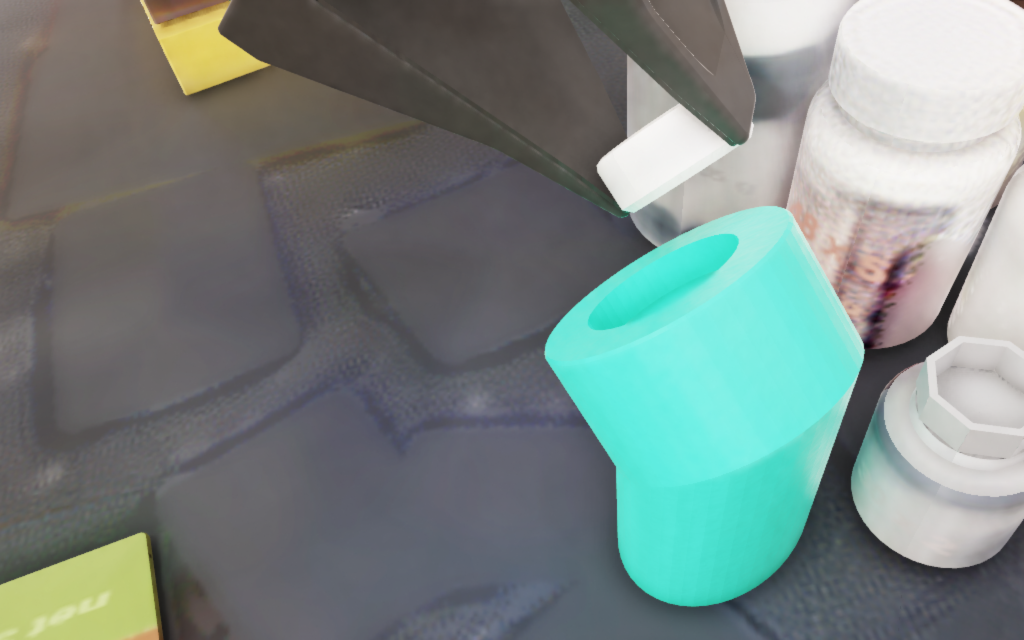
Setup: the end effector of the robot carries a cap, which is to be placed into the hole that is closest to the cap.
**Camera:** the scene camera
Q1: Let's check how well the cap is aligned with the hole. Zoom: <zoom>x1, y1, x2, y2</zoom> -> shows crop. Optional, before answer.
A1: <zoom>534, 0, 1024, 490</zoom>
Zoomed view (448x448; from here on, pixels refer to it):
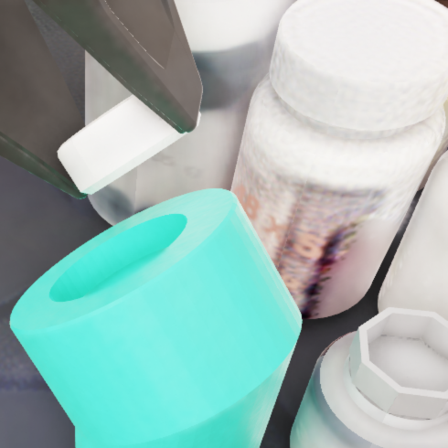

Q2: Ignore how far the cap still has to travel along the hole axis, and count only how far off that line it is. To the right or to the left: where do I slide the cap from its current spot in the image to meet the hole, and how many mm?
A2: To the left, 13.7 mm

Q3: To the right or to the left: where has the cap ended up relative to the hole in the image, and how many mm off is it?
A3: To the right, 13.7 mm

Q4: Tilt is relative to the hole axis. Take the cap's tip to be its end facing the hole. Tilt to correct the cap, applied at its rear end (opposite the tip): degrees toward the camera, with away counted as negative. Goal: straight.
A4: 9°

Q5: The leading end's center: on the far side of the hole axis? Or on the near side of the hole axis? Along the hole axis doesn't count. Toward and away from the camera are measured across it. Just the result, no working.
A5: Far side

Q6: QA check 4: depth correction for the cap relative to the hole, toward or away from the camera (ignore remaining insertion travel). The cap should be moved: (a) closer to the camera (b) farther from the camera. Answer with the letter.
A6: a

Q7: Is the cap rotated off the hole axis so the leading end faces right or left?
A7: Right
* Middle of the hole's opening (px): (116, 256)
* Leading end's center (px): (143, 160)
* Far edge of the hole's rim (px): (109, 239)
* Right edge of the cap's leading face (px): (204, 121)
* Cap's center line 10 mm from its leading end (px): (116, 117)
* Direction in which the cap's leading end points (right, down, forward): [0.54, 0.84, 0.04]
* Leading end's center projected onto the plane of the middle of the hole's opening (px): (171, 209)
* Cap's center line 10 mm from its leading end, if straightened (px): (118, 116)
